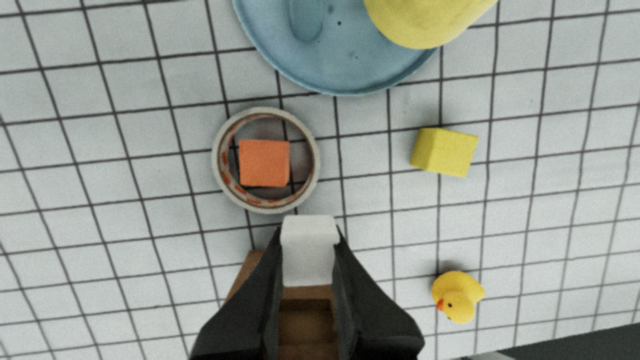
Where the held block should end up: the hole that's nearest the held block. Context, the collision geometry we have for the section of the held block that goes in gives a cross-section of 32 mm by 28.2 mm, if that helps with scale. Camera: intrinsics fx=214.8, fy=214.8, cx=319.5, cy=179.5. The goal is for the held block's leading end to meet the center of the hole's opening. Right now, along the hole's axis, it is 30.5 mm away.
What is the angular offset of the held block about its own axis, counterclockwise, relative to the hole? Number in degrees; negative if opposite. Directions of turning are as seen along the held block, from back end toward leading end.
1
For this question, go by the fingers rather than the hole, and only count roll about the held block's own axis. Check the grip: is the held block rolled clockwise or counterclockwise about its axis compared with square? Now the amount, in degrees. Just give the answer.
Counterclockwise, 1°
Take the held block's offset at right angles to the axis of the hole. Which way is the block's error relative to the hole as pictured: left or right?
Right
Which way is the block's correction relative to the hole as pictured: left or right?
Left
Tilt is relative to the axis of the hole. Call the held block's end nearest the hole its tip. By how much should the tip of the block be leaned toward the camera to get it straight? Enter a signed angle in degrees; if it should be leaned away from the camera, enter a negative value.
4°
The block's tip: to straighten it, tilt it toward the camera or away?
Toward, by 4°.
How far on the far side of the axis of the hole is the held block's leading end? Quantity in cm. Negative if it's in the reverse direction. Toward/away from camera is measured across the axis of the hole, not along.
0.52
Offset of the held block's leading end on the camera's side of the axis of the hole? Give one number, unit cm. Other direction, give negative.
-0.52
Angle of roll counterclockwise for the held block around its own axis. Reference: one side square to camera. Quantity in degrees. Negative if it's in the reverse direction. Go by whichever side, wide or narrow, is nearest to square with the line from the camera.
1
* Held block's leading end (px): (309, 270)
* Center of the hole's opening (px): (304, 318)
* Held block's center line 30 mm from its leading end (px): (309, 227)
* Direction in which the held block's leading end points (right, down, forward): [-0.01, 0.96, 0.28]
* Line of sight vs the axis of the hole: 45°
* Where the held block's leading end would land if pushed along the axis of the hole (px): (309, 311)
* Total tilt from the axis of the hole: 4°
